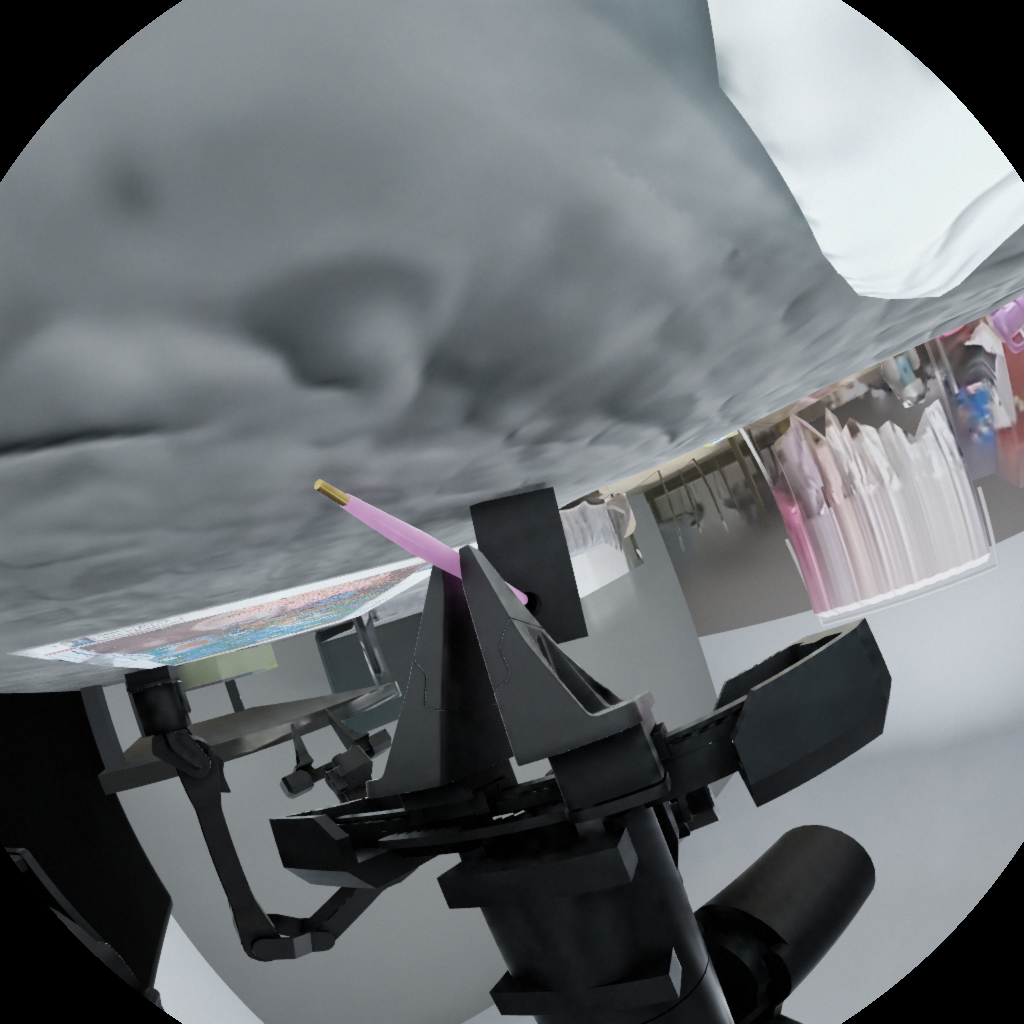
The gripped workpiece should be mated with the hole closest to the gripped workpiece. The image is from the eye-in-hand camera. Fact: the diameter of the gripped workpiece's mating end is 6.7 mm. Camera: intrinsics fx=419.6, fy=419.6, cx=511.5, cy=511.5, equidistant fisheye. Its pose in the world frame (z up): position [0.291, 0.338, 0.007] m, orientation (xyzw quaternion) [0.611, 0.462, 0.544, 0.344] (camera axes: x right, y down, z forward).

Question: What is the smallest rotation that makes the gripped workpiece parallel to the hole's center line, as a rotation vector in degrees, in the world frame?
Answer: [0, 20, -19]

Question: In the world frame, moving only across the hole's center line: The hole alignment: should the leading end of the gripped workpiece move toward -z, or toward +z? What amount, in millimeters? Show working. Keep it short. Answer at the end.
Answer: Move to the right ≈ 2.8 mm, along [0.00, 0.94, 0.35]
Move toward the bottom of the picture ≈ 2.3 mm, along [0.00, -0.35, 0.94]
z: 2.8 × 0.35 + 2.3 × 0.94 = 3.1 mm
Answer: +z, 3.1 mm

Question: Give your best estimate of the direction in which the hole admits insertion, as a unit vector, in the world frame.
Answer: [1.00, 0.00, 0.00]

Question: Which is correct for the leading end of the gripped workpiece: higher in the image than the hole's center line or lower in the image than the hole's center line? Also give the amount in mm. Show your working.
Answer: Leading end at (522, 600), hole at (528, 604)
Gap along the axis ≈ 2.0 mm
Pushed straight in, it lands at (522, 599)
Its miss has a component of 5.0 px toward the top of the picture
Scale that way ≈ 2.17 px/mm
Offset = 5.0 / 2.17 = 2.3 mm
Answer: higher, 2.3 mm

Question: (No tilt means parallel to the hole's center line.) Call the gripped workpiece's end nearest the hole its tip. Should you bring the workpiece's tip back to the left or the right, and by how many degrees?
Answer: The left, 24°

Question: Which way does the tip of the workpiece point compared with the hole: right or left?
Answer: Right

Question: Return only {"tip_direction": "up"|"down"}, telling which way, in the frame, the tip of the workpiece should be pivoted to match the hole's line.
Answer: {"tip_direction": "up"}

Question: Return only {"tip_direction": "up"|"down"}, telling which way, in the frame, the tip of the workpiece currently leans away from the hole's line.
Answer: {"tip_direction": "down"}
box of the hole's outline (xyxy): [515, 591, 541, 617]
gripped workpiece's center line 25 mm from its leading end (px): (499, 587)
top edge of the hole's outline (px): (528, 591)
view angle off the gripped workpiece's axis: 25°
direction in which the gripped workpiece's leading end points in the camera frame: [0.40, 0.38, 0.84]
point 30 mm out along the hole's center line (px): (533, 607)
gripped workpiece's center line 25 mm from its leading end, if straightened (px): (525, 601)
